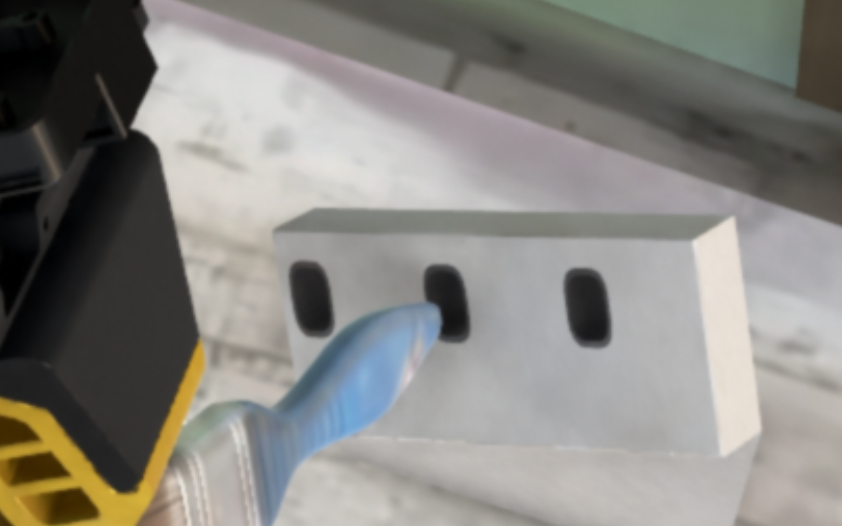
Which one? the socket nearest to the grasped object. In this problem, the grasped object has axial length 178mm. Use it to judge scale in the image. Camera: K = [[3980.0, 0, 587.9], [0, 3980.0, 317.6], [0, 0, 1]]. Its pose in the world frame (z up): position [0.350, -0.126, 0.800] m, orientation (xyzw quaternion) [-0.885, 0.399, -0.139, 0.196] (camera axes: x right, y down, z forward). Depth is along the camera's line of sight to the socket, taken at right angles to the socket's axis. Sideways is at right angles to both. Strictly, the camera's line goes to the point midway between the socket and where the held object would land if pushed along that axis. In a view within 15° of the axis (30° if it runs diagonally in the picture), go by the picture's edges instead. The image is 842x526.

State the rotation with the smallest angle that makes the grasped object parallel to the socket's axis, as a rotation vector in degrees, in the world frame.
[-5, -8, -7]
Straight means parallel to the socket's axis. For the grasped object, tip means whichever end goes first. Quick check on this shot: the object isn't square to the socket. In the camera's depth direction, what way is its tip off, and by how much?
Away from the camera, 12°
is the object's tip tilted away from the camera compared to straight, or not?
yes
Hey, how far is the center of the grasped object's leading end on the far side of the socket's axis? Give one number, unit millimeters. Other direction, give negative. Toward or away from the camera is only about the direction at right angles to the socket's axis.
-1.9
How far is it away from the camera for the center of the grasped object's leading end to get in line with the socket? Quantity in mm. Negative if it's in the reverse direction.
1.9
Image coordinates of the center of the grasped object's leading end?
[433, 313]
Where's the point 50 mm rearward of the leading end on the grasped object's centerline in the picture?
[344, 387]
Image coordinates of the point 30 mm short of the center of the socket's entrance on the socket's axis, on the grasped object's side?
[367, 349]
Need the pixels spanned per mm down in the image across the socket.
4.9
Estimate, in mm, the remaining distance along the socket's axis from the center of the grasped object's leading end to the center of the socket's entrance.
8.3 mm
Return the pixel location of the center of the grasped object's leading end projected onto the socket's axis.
[425, 316]
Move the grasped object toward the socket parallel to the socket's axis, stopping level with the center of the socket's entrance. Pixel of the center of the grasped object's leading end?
[454, 301]
